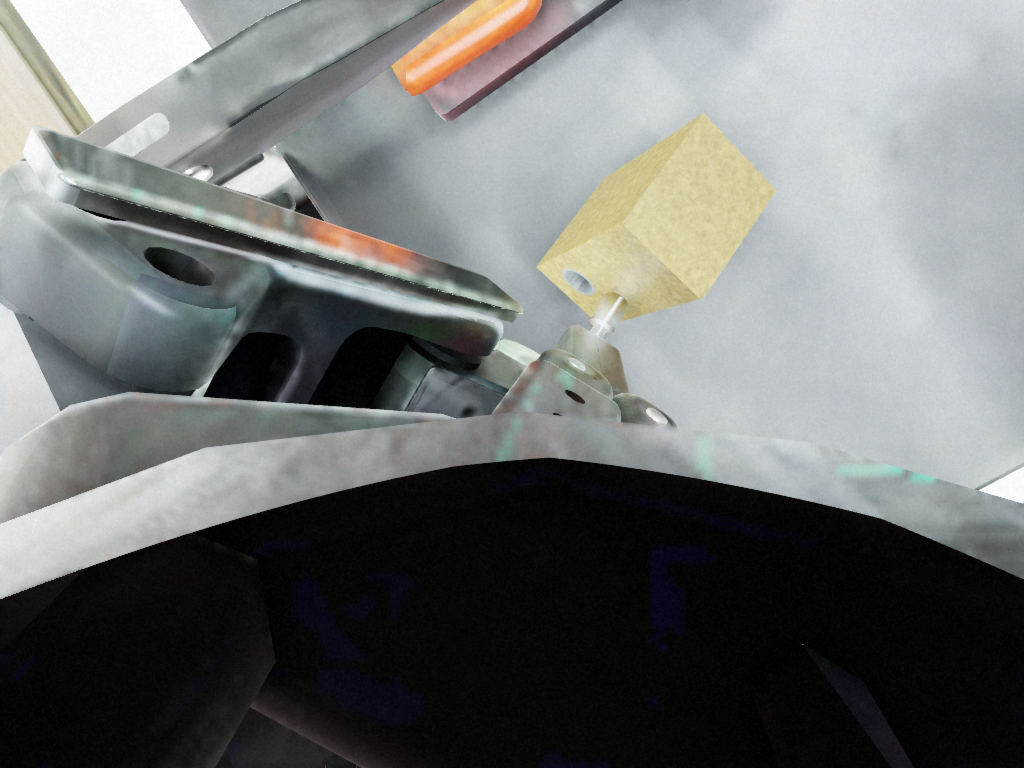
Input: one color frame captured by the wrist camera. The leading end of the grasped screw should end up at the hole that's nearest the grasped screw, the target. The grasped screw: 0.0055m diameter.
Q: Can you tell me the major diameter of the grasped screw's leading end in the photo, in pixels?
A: 26
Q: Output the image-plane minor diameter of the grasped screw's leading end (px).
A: 11
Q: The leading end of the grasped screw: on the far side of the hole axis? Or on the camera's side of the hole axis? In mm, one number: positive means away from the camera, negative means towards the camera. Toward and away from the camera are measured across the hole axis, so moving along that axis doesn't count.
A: -6.1
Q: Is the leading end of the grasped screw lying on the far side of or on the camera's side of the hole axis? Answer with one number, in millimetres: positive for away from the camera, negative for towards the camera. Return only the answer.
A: -6.1
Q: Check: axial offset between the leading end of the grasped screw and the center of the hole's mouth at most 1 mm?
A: yes
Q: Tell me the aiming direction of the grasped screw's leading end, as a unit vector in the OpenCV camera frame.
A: [0.52, -0.81, 0.27]
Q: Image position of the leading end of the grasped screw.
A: (617, 299)
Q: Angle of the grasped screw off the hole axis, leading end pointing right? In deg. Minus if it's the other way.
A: -3.9
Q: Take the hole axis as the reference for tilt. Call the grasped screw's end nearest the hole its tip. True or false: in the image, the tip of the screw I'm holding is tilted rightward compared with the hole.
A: False
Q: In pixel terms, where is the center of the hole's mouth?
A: (578, 281)
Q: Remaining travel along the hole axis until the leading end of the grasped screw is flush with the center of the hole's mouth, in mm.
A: 0.8 mm
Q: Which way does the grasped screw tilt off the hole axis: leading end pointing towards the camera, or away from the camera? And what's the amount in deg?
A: 0.8 deg towards
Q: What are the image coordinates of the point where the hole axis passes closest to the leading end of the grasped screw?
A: (576, 284)
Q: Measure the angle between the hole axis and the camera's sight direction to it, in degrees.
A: 64.8
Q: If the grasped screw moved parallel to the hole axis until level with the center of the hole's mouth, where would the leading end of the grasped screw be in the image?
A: (619, 296)
